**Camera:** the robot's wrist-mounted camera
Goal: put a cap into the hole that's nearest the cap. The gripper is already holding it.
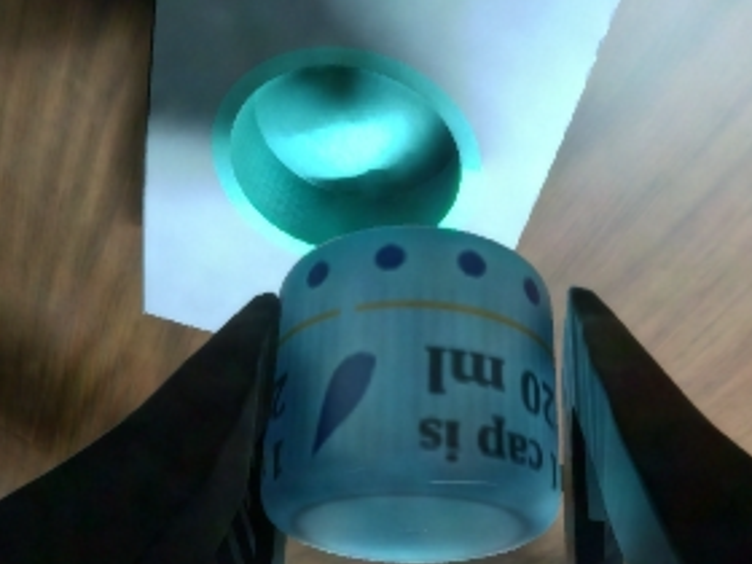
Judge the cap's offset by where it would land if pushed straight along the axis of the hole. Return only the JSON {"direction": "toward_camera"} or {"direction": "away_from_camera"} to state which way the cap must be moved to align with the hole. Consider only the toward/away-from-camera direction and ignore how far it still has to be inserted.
{"direction": "away_from_camera"}
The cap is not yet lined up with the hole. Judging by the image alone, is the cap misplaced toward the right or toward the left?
Toward the right
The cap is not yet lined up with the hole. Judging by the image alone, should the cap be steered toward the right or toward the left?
Toward the left
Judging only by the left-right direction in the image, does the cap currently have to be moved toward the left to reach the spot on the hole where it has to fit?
Yes
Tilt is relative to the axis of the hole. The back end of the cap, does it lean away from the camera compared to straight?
Yes
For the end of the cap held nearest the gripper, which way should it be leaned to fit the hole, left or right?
left
